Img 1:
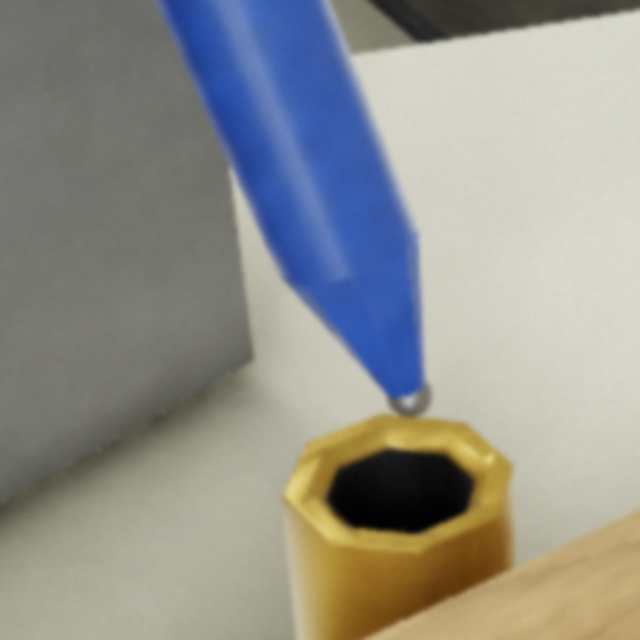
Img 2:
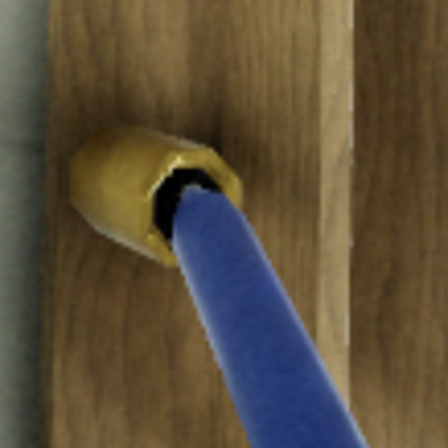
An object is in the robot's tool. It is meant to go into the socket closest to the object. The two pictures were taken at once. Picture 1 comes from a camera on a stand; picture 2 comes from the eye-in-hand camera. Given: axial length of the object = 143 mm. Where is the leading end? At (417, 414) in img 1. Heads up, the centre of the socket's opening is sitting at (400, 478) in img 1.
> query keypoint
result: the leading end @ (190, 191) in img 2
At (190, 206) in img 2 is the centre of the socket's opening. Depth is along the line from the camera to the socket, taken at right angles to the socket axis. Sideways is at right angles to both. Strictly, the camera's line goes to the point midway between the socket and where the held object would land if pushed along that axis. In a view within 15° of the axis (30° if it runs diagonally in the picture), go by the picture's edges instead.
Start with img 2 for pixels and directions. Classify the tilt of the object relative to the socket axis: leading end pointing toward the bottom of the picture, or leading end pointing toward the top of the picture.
up
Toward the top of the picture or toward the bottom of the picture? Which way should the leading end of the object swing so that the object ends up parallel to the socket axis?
down
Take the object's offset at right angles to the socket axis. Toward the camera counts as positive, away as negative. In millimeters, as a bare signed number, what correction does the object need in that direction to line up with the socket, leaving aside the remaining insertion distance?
-3.0
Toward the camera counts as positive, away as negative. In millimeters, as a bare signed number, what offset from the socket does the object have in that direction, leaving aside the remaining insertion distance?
3.0
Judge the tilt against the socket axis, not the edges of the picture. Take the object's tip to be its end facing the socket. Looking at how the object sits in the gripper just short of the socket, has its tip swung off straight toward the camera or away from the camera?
Its tip has swung 10.6° away from the camera.
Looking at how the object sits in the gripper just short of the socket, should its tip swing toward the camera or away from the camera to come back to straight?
Its tip should swing 10.6° toward the camera.
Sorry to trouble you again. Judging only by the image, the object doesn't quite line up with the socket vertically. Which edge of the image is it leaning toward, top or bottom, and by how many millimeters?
Top, 2.0 mm
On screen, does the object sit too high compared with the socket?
Yes
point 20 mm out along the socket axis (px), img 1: (387, 265)
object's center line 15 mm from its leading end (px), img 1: (348, 250)
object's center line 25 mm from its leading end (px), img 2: (221, 259)
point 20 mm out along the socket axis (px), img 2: (253, 232)
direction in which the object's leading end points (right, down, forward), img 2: [-0.16, -0.14, 0.98]
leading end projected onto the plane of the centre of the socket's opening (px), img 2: (179, 187)
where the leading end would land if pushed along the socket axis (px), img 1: (419, 452)
